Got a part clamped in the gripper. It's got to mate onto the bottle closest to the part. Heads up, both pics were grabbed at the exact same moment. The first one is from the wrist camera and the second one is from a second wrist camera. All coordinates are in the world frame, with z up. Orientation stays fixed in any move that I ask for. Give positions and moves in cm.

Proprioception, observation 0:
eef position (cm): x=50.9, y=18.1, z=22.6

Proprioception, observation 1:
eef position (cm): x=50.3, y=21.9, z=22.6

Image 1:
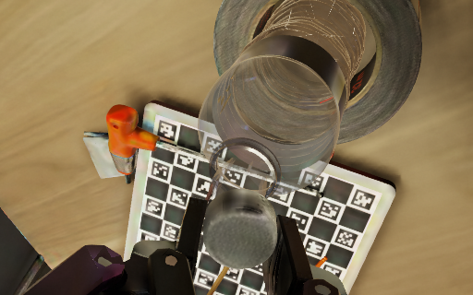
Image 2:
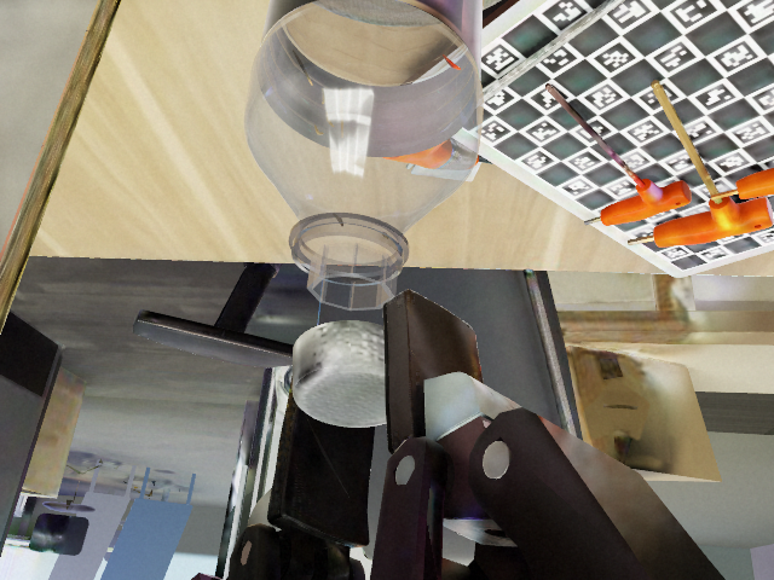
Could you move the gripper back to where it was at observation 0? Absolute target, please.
x=50.9, y=18.1, z=22.6
